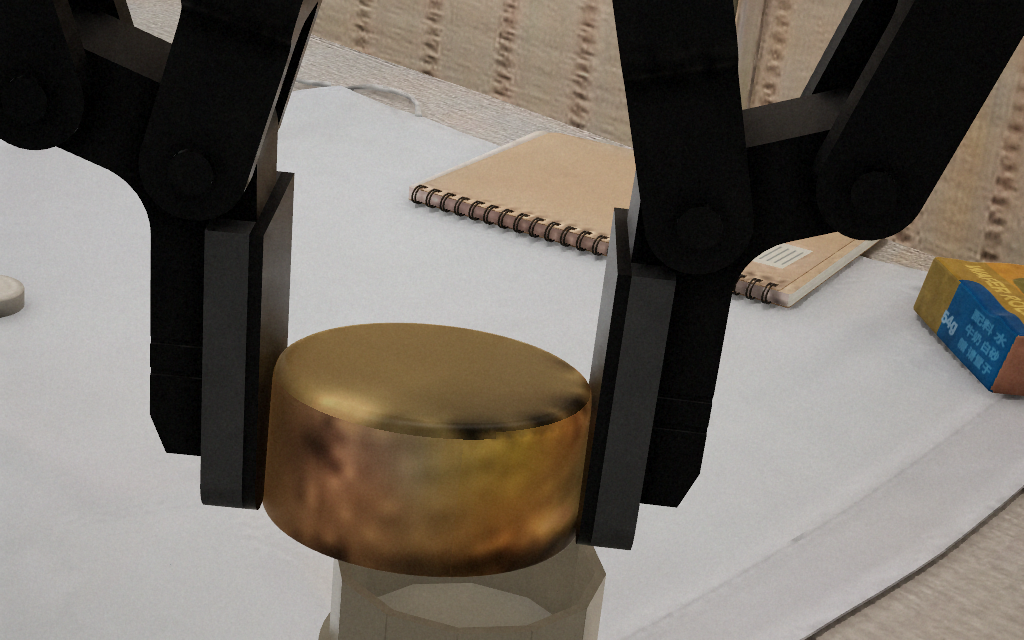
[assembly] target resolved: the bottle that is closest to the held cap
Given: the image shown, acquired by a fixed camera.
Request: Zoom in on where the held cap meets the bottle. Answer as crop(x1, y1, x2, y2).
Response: crop(0, 40, 600, 640)
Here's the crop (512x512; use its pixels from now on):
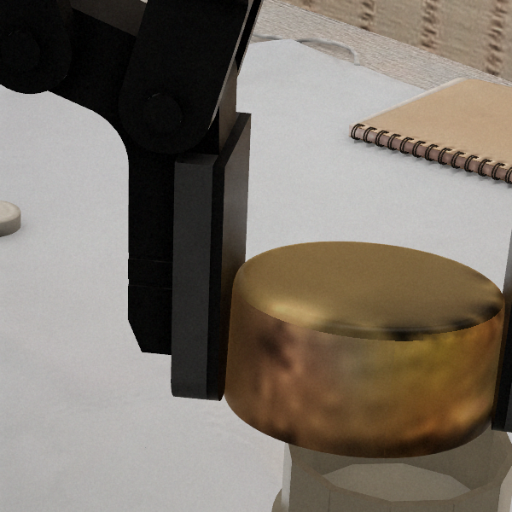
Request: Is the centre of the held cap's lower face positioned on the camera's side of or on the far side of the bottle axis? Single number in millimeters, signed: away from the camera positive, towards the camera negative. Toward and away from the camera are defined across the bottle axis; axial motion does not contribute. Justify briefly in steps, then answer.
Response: Bottom at (359, 398), bottle at (401, 442)
Gap along the axis ≈ 5.7 mm
Pushed straight on, it lands at (357, 431)
Its miss has a component of 7.4 px away from the camera
Scale that way ≈ 3.4 px/mm
Offset = 7.4 / 3.4 = 2.2 mm
=> 2.2
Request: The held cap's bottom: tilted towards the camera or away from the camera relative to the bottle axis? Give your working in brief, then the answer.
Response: If it were straight, the held cap would be seen about 61° from end-on
It's seen about 66° from end-on
Its tail end leans 66 - 61 = 5° away from the camera, so its bottom points towards the camera
=> Towards
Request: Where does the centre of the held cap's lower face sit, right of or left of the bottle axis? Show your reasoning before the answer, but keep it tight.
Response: Bottom at (359, 398), bottle at (401, 442)
Gap along the axis ≈ 5.7 mm
Pushed straight on, it lands at (357, 431)
Its miss has a component of 45.3 px left
Scale that way ≈ 6.63 px/mm
Offset = 45.3 / 6.63 = 6.8 mm
=> Left
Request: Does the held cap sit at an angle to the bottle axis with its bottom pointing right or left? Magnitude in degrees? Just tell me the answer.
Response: Left, 1 deg
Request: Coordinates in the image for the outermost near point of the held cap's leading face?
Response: (352, 458)
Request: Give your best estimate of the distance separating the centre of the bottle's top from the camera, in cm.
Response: 21.7 cm
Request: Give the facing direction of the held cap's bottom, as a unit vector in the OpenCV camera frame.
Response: [-0.11, 0.95, 0.30]
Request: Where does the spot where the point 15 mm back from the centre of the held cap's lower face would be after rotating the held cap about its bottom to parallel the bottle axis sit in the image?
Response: (366, 307)
